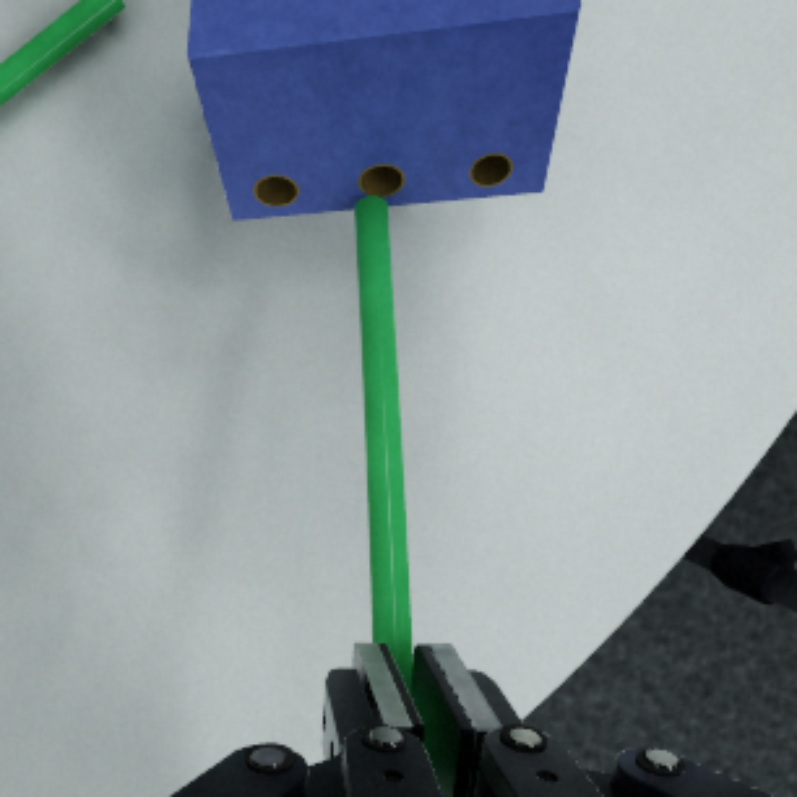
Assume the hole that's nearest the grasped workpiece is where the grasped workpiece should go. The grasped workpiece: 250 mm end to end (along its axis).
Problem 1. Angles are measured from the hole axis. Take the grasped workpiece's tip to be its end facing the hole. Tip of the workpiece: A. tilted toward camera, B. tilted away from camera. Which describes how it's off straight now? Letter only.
B
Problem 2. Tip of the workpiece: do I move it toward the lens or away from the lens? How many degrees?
Toward the lens, 2°
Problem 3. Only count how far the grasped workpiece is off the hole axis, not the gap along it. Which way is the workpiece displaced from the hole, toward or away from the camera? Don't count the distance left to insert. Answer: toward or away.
away
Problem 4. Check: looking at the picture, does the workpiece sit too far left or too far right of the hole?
Too far left
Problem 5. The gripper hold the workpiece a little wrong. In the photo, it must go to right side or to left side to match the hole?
Right side
